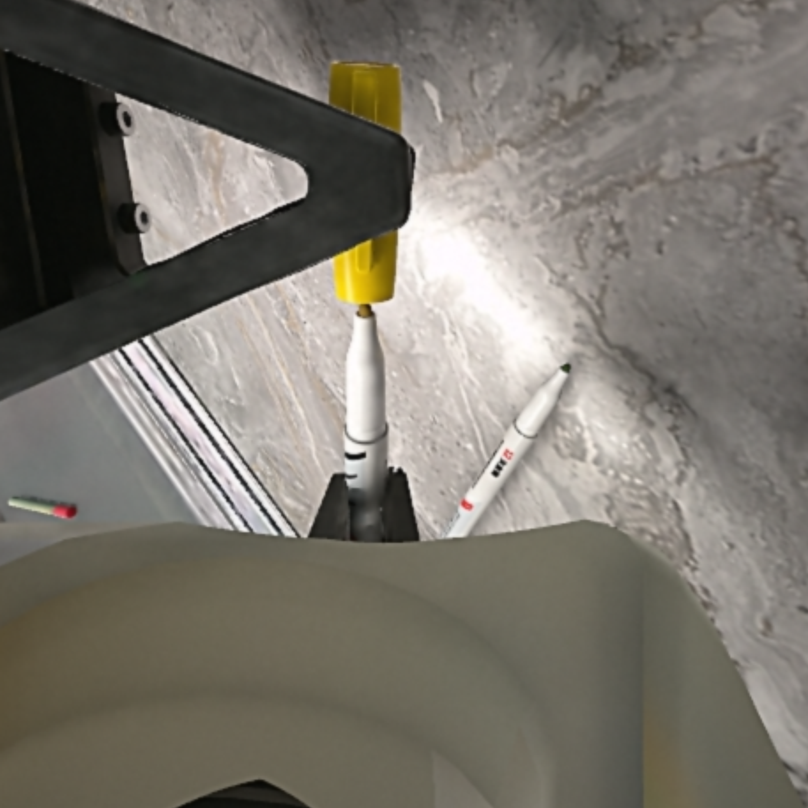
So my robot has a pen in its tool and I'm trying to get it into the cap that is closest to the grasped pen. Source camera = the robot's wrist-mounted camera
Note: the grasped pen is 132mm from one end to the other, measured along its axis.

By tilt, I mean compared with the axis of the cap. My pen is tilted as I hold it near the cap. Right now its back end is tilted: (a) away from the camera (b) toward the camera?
a
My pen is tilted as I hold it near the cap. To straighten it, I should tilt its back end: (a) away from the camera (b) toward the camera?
b
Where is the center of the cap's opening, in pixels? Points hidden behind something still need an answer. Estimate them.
(365, 295)
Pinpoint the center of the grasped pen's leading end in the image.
(365, 301)
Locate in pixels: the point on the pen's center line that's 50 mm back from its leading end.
(366, 482)
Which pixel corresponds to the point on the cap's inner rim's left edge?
(339, 295)
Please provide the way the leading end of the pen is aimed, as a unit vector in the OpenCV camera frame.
[0.05, -0.89, -0.46]
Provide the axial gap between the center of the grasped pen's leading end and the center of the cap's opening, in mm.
1 mm
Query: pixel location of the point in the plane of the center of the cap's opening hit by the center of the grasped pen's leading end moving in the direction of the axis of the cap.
(365, 295)
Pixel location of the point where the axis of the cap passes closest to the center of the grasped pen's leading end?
(365, 301)
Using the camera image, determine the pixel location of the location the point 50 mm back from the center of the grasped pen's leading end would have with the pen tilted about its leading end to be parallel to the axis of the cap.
(364, 518)
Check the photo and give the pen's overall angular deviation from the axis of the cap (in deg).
12°
